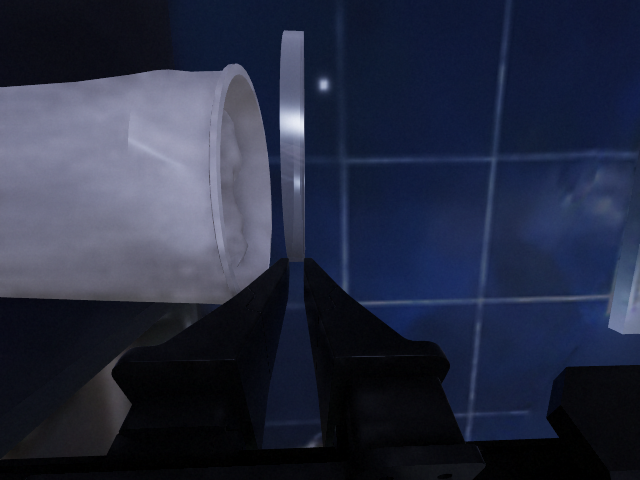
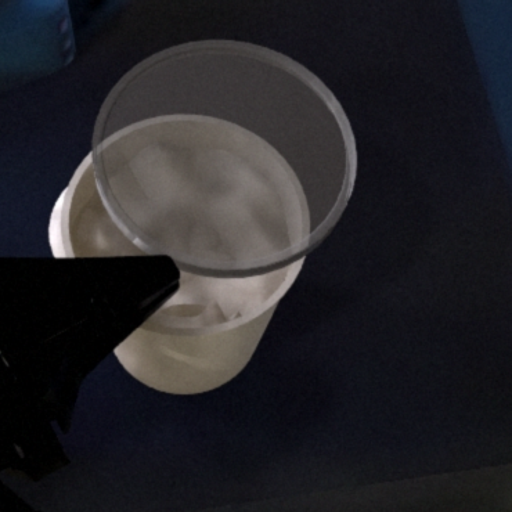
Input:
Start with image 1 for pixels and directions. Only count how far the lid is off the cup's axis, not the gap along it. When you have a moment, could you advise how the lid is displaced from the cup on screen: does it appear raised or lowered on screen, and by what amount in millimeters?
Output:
Raised, 19 mm
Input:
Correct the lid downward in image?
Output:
Yes
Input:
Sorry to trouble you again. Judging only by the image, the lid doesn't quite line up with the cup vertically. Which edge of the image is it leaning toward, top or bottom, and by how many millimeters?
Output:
Top, 19 mm
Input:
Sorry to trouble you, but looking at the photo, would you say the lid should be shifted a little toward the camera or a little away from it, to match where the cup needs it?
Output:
toward
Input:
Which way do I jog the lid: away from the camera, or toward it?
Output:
toward
